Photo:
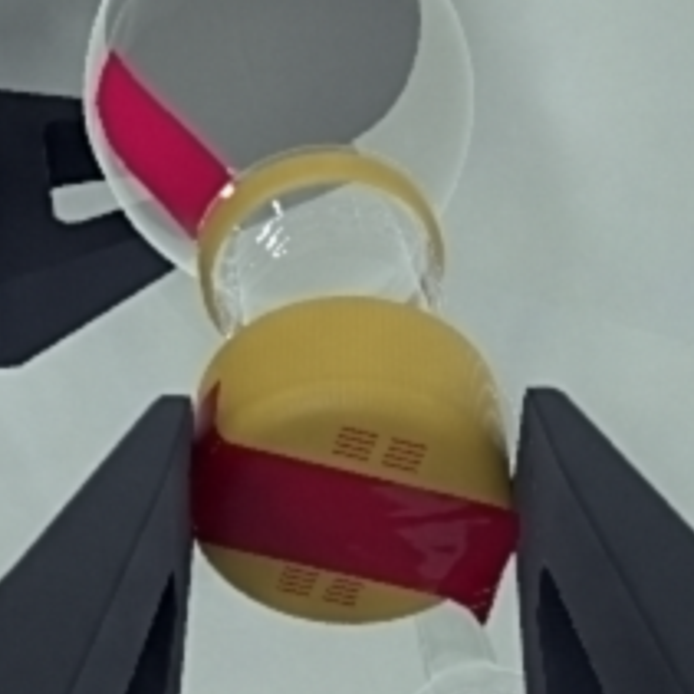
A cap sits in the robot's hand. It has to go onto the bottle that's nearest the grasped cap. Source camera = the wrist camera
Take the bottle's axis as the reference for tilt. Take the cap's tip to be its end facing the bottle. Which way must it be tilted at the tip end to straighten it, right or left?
left
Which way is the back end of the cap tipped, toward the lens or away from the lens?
Toward the lens
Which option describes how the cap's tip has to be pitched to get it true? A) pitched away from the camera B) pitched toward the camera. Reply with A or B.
B
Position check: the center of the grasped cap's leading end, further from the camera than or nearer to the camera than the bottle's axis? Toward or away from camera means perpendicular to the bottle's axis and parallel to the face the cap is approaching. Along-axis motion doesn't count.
nearer
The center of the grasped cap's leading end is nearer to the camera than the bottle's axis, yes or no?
yes
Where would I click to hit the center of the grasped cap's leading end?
(347, 419)
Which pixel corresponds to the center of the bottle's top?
(339, 335)
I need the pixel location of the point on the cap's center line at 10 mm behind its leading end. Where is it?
(348, 496)
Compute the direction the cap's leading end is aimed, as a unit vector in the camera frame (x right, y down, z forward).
[0.02, -0.48, 0.88]
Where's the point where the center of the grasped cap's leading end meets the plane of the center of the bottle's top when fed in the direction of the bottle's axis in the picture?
(316, 276)
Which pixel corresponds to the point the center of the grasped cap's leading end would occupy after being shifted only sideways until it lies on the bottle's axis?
(372, 482)
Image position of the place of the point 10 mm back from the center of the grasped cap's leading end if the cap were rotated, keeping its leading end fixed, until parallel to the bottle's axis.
(364, 495)
